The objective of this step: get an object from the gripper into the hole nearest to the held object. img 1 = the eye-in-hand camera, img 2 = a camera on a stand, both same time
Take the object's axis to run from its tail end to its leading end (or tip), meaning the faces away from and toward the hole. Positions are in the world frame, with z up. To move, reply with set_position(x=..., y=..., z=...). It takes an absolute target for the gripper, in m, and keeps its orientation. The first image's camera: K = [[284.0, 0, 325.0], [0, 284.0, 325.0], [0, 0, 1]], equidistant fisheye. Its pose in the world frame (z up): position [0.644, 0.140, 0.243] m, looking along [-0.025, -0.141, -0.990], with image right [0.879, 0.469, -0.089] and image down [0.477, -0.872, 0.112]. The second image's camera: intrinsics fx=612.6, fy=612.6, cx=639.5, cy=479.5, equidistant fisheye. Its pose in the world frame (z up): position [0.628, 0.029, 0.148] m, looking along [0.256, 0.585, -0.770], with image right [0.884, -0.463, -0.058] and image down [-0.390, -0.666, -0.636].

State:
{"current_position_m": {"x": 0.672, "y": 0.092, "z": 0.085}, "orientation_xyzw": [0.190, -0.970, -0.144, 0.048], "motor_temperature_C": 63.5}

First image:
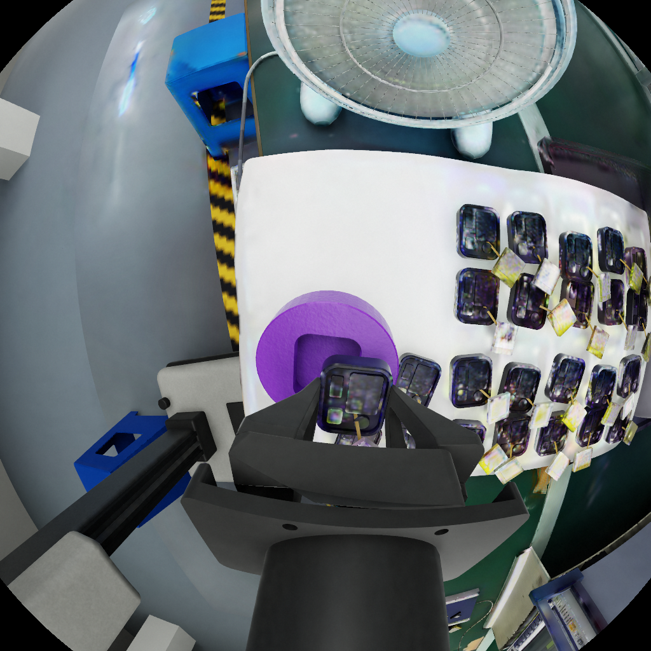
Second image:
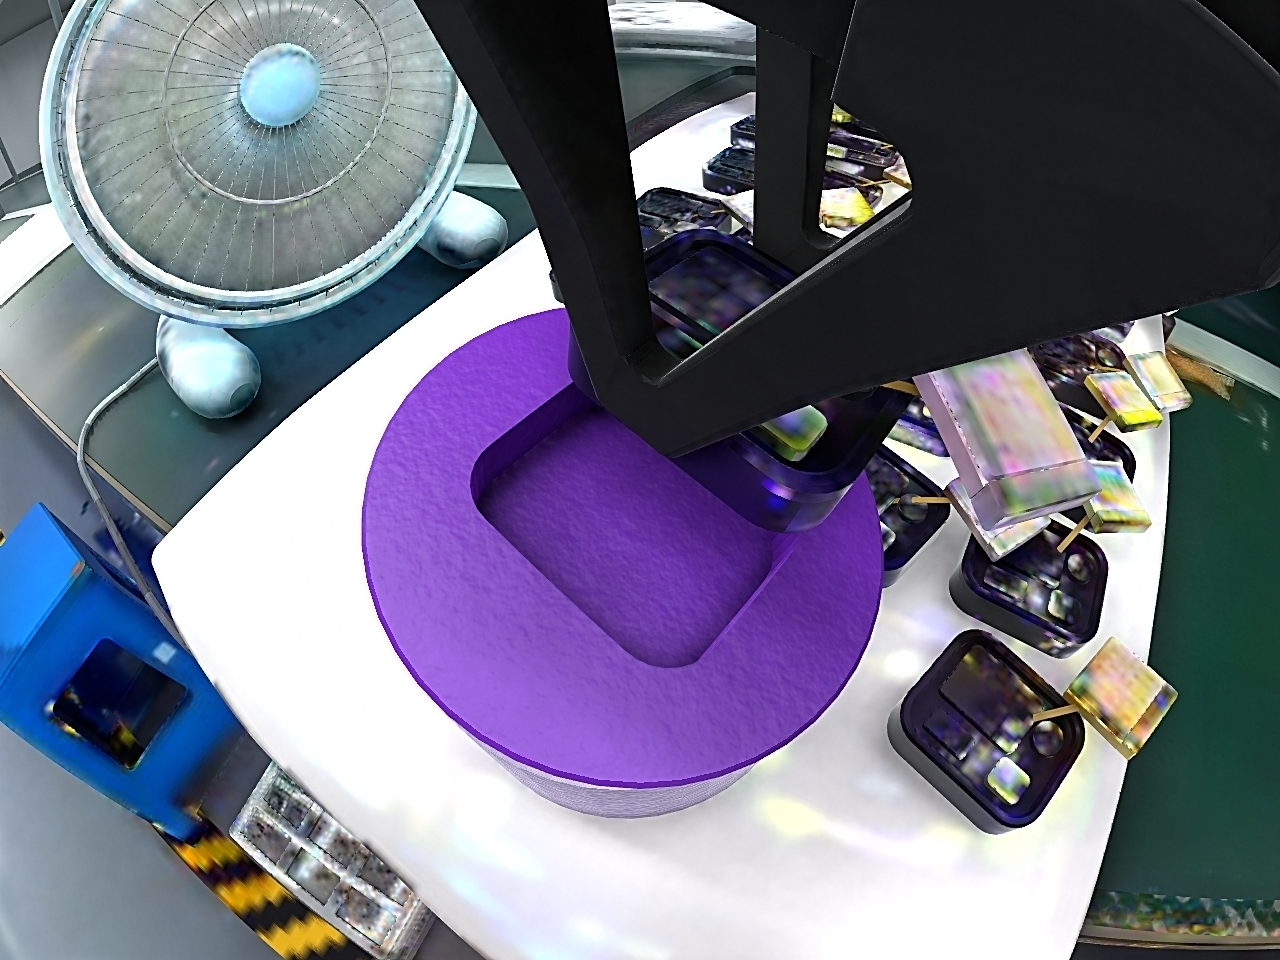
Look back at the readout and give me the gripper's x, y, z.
{"x": 0.672, "y": 0.092, "z": 0.085}
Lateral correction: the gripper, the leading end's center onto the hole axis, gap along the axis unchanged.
set_position(x=0.655, y=0.086, z=0.086)
